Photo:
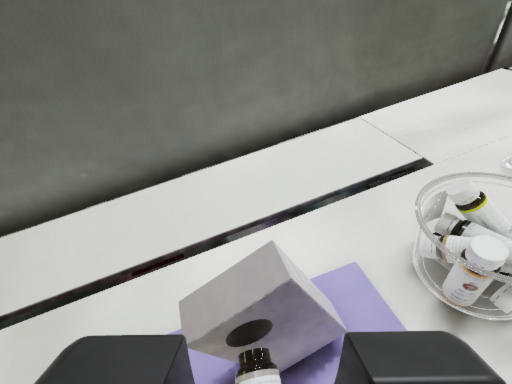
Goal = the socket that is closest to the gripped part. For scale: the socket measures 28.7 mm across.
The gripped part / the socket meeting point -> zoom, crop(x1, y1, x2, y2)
crop(190, 284, 290, 384)
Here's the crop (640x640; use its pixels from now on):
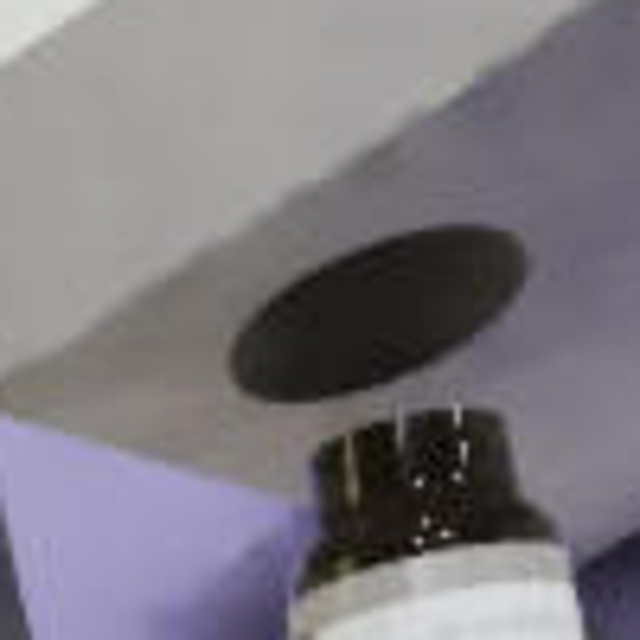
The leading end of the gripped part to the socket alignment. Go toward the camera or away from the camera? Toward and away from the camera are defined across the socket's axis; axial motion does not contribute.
toward
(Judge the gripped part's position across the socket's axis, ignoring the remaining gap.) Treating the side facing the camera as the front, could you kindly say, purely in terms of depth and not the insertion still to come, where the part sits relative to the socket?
Behind it
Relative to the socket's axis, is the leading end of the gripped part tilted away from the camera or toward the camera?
toward
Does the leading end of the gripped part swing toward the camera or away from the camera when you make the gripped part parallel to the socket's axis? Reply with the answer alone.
away
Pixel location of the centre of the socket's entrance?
(382, 316)
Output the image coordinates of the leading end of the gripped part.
(406, 444)
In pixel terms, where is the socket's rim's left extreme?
(229, 378)
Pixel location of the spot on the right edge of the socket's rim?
(529, 257)
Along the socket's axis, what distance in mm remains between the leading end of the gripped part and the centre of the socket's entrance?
8.1 mm
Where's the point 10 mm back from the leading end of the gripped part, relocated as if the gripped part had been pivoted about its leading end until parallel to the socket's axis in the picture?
(443, 565)
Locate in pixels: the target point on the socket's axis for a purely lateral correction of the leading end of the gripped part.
(410, 408)
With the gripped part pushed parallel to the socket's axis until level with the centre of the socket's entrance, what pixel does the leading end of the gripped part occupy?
(379, 354)
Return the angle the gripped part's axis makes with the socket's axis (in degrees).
10.4°
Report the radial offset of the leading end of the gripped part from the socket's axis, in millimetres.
7.5 mm
